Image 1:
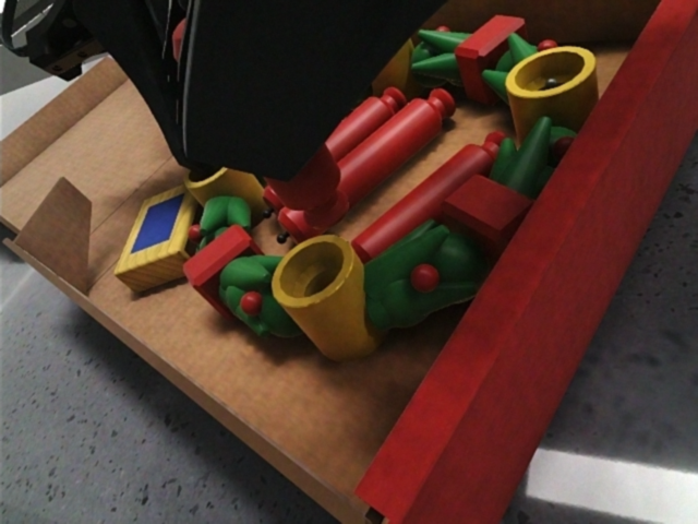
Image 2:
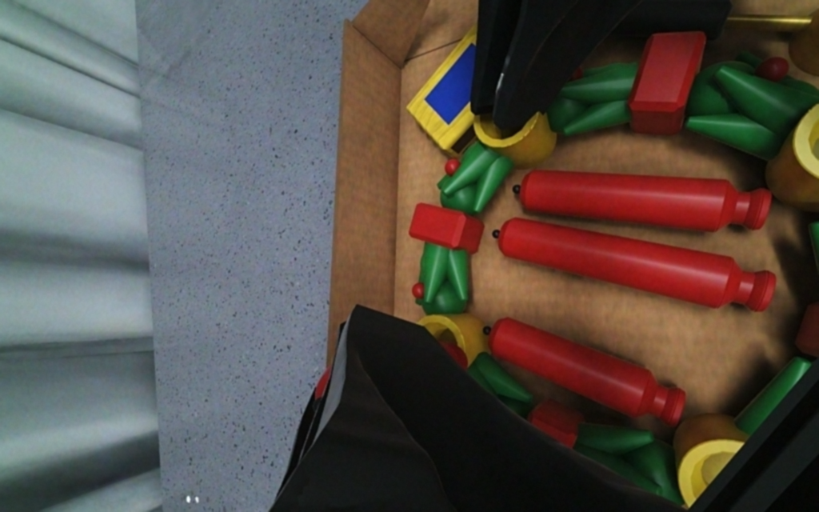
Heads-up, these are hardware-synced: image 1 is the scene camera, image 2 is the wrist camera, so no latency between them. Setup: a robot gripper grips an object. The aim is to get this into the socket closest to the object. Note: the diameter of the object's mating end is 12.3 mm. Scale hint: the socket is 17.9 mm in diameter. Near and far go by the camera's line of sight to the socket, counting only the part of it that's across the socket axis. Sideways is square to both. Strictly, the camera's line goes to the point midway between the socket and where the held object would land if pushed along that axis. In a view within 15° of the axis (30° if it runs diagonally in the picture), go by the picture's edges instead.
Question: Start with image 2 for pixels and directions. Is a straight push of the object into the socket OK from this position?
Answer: No. Tilt the object's back end 3 degrees nearer to the camera, pivoting on its leading end. Shift the object 5.9 mm toward the top of the picture and 10.7 mm further from the camera. Then push it straight in.
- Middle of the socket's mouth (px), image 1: (311, 268)
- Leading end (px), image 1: (328, 213)
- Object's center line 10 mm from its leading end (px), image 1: (310, 185)
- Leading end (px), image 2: (452, 361)
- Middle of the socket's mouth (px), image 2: (434, 347)
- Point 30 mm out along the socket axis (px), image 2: (386, 357)
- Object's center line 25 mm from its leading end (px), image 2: (409, 376)
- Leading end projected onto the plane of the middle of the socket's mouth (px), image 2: (464, 357)
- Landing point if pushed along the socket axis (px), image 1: (344, 237)
